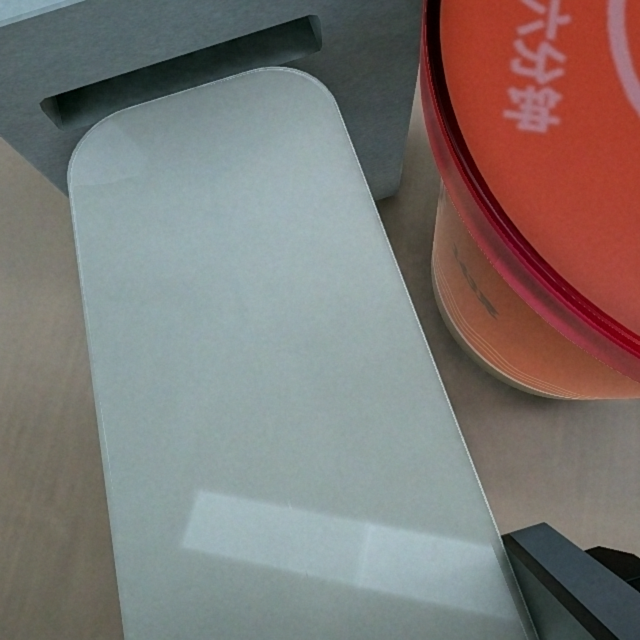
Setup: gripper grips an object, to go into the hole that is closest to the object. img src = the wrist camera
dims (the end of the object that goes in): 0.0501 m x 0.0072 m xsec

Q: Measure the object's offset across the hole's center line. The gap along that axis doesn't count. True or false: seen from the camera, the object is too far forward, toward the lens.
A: False

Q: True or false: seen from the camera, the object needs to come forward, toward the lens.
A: True

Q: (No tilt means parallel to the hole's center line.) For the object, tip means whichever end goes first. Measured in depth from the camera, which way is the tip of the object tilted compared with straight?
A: Away from the camera

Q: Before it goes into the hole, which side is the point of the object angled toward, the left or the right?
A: It's angled toward the right.

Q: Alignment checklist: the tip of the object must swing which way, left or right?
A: left
